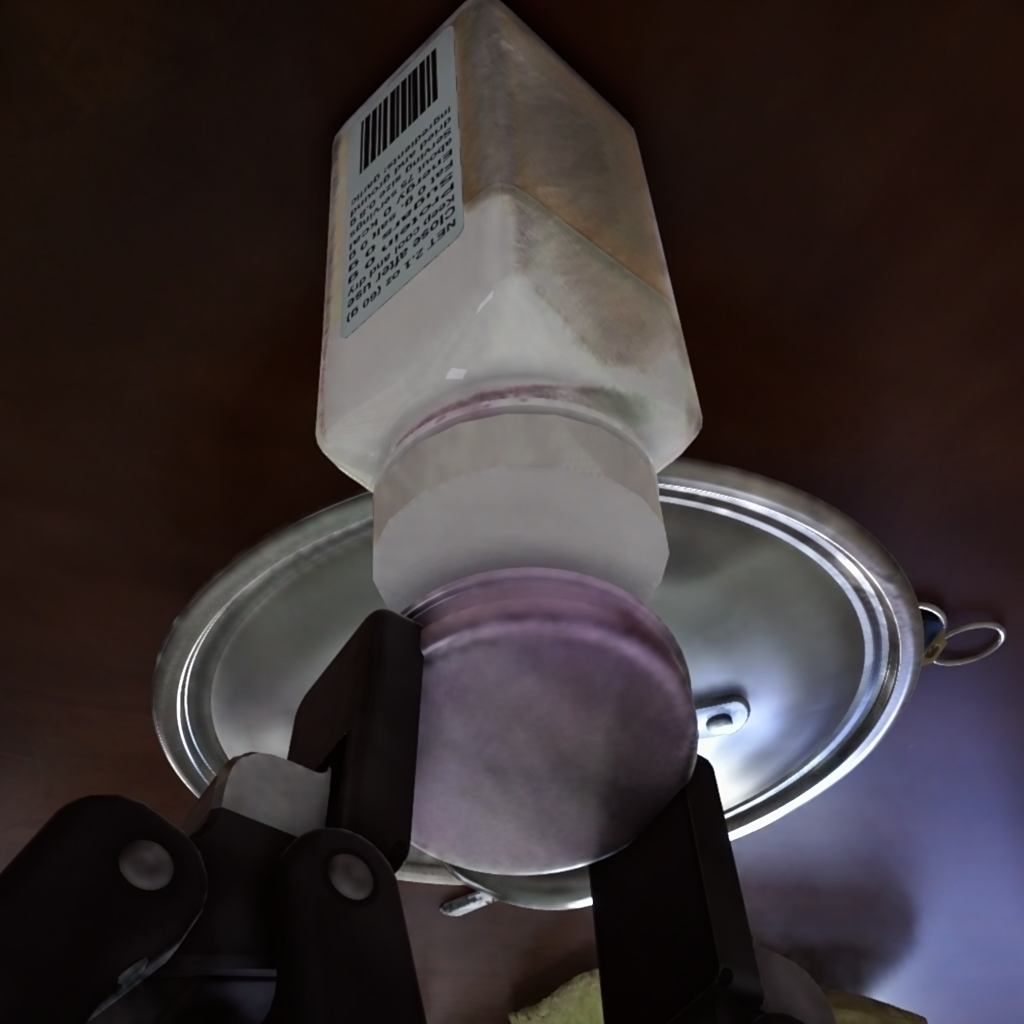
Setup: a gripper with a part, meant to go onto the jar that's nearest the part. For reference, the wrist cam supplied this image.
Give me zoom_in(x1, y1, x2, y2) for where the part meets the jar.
zoom_in(310, 340, 850, 880)
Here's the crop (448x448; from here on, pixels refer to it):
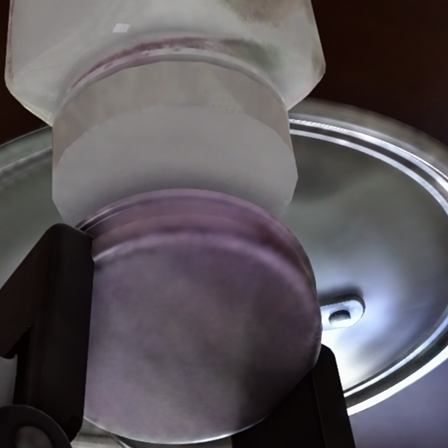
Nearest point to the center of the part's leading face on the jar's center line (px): [180, 251]
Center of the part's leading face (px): [176, 302]
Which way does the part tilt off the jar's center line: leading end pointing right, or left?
Left
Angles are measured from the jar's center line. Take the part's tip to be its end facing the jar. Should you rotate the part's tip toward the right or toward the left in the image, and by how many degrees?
Toward the right, 2°
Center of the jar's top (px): [174, 188]
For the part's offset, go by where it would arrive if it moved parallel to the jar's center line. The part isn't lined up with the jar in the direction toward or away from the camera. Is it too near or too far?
Too far
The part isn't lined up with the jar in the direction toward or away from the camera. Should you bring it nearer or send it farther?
Nearer
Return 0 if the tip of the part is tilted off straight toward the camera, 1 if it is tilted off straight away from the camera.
1
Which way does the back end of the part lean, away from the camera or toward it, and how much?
Toward the camera, 17 degrees.
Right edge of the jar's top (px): [298, 178]
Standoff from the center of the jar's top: 12 mm
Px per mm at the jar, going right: 6.4
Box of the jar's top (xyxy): [51, 103, 296, 258]
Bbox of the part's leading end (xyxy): [36, 186, 313, 403]
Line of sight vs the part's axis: 40°
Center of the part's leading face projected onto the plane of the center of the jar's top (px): [172, 241]
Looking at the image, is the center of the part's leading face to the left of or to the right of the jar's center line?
Left
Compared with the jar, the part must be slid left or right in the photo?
Right
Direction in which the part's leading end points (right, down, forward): [-0.08, -0.51, 0.85]
